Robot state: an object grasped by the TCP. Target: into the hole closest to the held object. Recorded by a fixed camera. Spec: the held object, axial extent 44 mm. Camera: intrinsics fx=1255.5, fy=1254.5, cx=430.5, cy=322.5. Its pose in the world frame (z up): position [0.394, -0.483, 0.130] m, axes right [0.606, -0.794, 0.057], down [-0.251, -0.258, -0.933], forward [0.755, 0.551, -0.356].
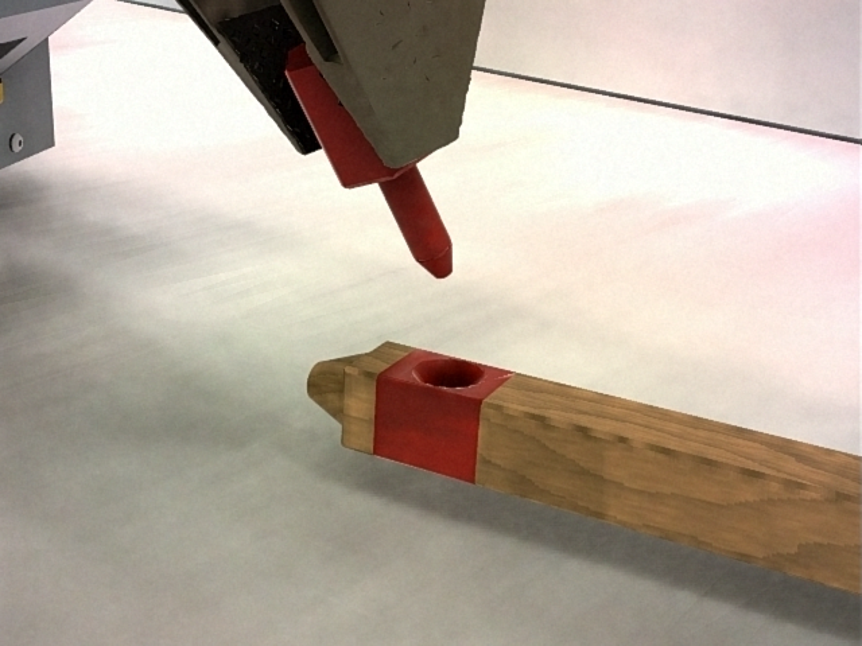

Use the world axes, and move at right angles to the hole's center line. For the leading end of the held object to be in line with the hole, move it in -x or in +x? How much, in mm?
2.6 mm +x
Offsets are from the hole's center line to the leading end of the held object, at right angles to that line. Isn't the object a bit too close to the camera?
Yes
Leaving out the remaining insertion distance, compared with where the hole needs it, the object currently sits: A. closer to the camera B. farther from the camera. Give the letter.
A
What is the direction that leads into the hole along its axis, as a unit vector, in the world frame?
[0.00, 0.00, -1.00]
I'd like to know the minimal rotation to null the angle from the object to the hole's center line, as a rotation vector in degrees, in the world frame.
[18, 21, 0]
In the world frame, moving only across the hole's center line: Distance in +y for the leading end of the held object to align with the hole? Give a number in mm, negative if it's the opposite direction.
-0.3
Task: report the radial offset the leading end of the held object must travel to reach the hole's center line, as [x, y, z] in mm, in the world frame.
[2.6, -0.3, 0.0]
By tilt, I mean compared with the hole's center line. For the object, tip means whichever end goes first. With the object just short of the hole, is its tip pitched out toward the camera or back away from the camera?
Back away from the camera
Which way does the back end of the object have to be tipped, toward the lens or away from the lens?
Away from the lens
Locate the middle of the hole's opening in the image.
(448,373)
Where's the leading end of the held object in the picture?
(444,275)
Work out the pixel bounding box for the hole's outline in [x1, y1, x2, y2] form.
[416, 360, 480, 386]
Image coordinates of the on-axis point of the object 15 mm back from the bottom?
(408,198)
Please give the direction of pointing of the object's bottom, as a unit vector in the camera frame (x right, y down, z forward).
[0.40, 0.82, 0.42]
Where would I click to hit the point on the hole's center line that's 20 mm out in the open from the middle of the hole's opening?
(455,265)
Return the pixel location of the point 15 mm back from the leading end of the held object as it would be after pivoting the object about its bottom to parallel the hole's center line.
(450,188)
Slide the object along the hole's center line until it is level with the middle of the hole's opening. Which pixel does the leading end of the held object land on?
(438,377)
